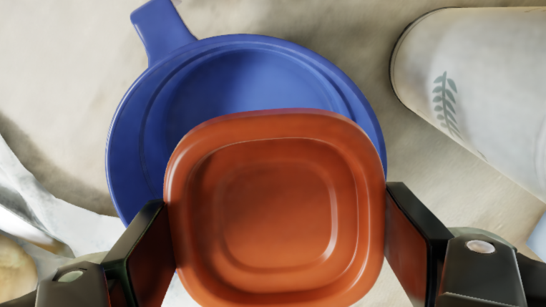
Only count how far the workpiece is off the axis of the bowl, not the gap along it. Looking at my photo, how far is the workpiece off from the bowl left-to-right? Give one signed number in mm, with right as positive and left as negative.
+11.1 mm
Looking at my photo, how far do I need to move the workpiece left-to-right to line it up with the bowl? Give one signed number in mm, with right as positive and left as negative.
-11.1 mm
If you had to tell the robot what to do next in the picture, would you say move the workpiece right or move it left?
I'd say move it left.
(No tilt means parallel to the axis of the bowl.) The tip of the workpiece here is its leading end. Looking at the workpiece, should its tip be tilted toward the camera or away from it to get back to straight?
toward
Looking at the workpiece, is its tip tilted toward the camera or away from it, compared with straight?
away
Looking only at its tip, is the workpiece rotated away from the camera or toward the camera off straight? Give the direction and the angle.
Away from the camera, 7°
